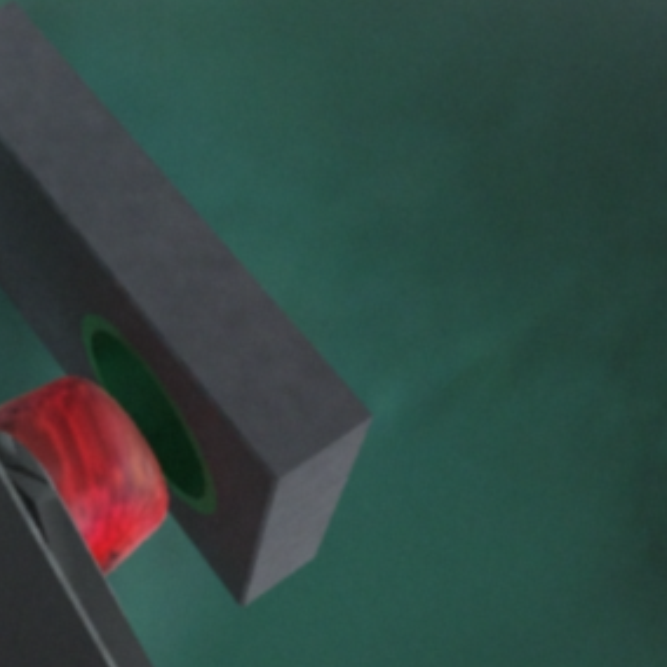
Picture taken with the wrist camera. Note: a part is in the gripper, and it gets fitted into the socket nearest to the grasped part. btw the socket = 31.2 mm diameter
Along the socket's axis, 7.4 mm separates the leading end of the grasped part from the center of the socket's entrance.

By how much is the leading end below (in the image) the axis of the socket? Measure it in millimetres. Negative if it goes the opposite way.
1.6
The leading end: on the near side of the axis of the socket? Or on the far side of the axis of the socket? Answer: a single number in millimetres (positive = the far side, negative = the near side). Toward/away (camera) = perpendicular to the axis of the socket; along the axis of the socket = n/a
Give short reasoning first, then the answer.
Leading end at (122, 443), socket at (146, 415)
Gap along the axis ≈ 7.4 mm
Pushed straight in, it lands at (162, 417)
Its miss has a component of 11.8 px to the near side
Scale that way ≈ 1.58 px/mm
Offset = 11.8 / 1.58 = 7.5 mm
Final answer: -7.5
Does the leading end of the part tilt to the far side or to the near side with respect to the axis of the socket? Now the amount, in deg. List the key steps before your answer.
If it were straight, the part would be seen about 78° from end-on
It's seen about 73° from end-on
Its rear end leans 78 - 73 = 5° to the near side, so its leading end points to the far side
Final answer: 5° to the far side
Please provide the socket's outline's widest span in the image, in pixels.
198
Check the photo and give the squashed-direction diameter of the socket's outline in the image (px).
48
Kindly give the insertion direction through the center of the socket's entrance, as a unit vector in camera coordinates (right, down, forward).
[0.82, -0.52, 0.24]
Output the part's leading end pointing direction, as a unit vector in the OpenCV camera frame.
[0.79, -0.52, 0.32]
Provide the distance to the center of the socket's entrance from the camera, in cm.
18.9 cm
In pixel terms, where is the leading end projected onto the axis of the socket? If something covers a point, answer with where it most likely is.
(108, 439)
